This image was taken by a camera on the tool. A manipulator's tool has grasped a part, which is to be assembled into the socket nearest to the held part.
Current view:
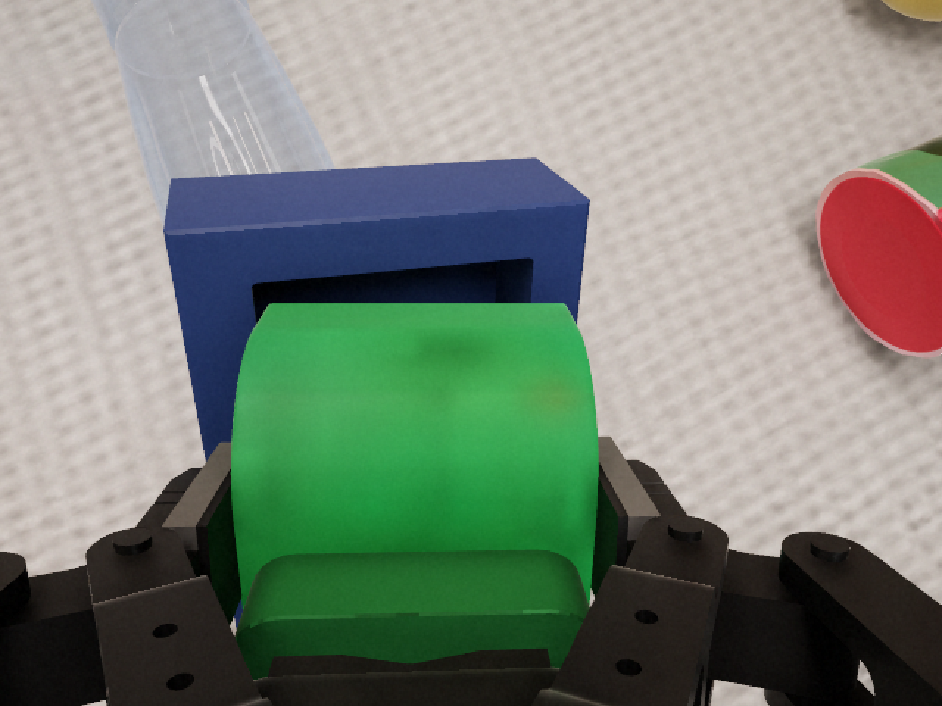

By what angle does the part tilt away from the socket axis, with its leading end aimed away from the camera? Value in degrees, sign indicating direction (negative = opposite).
+13
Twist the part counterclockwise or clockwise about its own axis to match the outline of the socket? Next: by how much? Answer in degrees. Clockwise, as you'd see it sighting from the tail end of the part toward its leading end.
Counterclockwise, 1°
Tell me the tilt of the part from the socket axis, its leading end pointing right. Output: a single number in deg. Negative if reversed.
+10
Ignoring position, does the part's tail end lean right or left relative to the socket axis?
Left
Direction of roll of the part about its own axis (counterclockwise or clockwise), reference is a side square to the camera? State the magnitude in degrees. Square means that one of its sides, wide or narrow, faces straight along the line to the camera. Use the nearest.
Counterclockwise, 1°
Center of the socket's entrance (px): (401, 391)
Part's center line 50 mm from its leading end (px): (417, 579)
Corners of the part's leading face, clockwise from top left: (266, 303), (567, 303), (551, 552), (287, 557)
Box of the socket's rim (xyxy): [250, 257, 533, 514]
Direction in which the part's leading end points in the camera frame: [-0.05, -0.36, 0.93]
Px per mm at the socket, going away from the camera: 3.4
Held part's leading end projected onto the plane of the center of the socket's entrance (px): (401, 390)
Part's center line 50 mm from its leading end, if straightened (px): (487, 608)
